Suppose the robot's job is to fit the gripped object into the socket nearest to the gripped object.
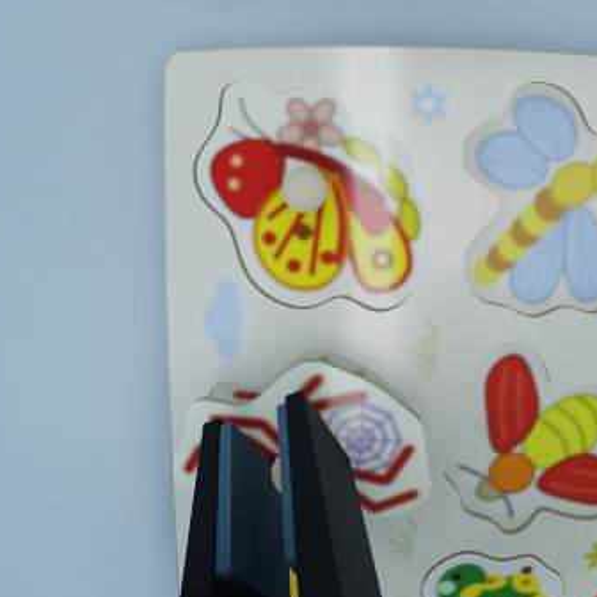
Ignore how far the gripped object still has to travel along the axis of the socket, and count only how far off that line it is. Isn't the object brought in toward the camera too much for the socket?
Yes
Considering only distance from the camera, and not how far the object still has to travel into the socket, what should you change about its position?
Move it farther from the camera
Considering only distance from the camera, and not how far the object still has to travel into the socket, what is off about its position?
It is too close to the camera
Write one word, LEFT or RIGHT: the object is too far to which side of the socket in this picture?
RIGHT
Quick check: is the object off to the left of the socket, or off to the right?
It's off to the right.
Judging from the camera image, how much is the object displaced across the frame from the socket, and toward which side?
1.0 mm toward the right
